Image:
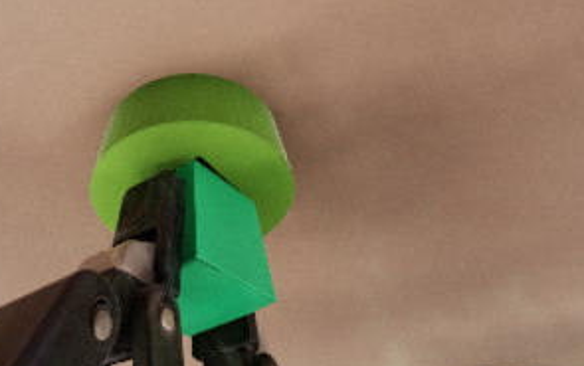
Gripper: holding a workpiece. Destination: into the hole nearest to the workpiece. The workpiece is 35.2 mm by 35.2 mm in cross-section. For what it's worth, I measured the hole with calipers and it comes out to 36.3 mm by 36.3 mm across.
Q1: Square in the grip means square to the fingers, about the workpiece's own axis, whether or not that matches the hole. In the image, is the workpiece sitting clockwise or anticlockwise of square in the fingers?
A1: anticlockwise
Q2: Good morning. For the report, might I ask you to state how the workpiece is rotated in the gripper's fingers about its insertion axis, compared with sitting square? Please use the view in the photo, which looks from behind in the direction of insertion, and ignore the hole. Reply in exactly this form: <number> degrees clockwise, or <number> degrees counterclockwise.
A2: 6.8 degrees counterclockwise
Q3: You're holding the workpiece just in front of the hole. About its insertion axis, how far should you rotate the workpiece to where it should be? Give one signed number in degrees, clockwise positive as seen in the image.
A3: +5.5°
